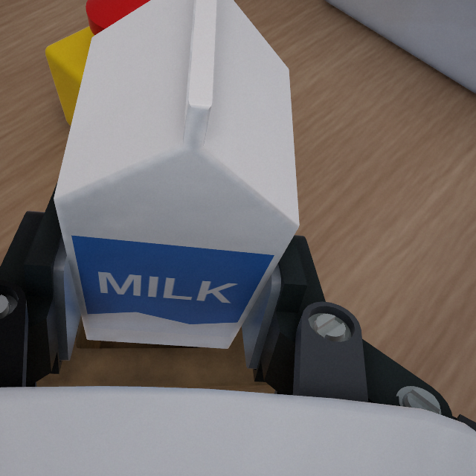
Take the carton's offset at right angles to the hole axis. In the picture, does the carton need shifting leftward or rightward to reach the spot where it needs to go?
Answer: It needs shifting leftward.

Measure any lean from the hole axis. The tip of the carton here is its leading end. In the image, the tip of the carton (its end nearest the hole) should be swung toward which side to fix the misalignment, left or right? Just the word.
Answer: right

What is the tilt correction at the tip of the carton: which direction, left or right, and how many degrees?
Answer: Right, 6°

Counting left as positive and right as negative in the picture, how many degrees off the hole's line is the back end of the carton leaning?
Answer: -6°

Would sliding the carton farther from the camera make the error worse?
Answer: No

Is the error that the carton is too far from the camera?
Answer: No

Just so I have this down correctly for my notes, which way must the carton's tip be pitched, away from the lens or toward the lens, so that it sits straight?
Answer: Toward

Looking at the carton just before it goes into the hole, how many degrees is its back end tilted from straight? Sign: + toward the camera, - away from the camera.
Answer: +3°

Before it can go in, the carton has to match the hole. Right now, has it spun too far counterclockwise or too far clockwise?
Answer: clockwise

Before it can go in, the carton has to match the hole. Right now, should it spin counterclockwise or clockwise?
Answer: counterclockwise

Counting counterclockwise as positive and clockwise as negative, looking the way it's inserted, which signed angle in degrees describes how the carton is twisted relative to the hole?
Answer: -2°
